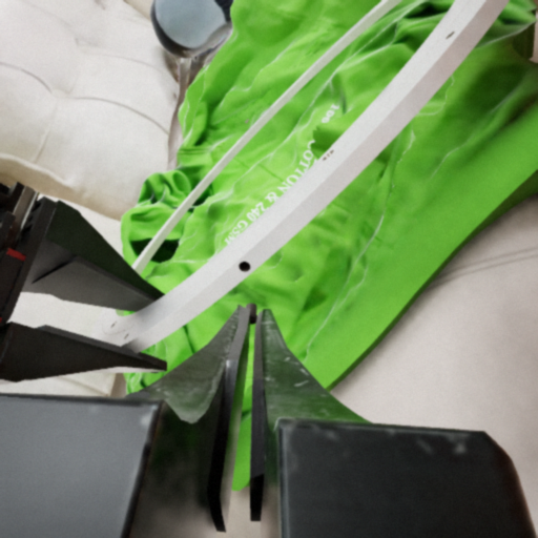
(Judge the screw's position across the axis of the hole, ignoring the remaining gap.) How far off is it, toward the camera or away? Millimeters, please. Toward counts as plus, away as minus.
-12 mm
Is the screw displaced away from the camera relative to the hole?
Yes
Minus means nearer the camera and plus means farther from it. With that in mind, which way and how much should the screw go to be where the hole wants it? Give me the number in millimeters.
-12 mm
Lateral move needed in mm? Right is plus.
-5 mm
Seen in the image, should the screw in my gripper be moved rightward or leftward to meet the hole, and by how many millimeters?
Leftward, 5 mm
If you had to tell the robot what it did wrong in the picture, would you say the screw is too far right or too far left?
I'd say it's too far right.
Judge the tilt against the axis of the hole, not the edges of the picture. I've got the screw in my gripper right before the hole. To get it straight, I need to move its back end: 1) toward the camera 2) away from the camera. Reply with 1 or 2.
1
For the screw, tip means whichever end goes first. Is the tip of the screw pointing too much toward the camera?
Yes
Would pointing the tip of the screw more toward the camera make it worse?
Yes
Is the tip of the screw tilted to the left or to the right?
The tip is tilted to the left.
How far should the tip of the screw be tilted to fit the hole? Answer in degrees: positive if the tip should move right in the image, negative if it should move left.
+5°
